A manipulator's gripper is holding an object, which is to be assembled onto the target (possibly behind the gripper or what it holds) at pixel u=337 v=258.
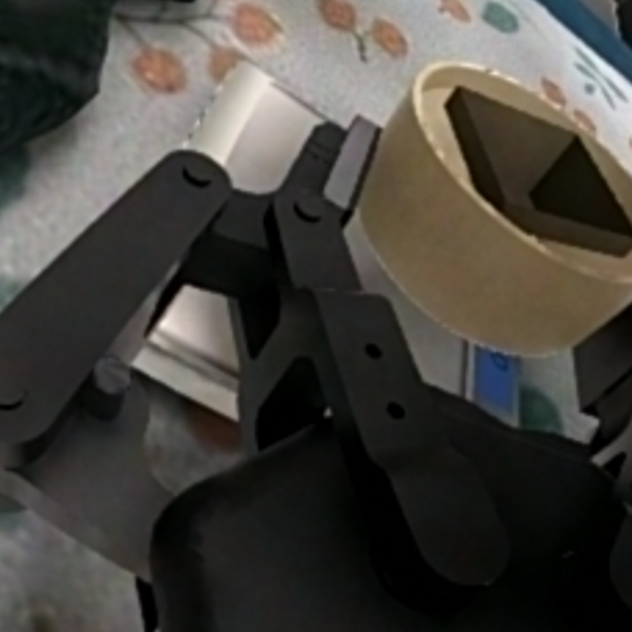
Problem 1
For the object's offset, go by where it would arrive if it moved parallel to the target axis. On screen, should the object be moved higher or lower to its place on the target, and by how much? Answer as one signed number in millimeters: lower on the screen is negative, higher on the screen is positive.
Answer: +19 mm
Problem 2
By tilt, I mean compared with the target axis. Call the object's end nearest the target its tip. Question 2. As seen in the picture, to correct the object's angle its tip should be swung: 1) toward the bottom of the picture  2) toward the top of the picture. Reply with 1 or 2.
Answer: 2
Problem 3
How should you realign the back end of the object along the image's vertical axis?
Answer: Tilt it down
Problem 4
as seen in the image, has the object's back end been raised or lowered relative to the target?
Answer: it's been raised.
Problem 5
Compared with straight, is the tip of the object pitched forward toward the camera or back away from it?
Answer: The tip is pitched forward toward the camera.
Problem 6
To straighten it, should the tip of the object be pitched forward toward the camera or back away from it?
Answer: The tip should be pitched back away from the camera.
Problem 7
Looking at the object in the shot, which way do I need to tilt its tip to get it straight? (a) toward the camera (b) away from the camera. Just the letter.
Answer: b
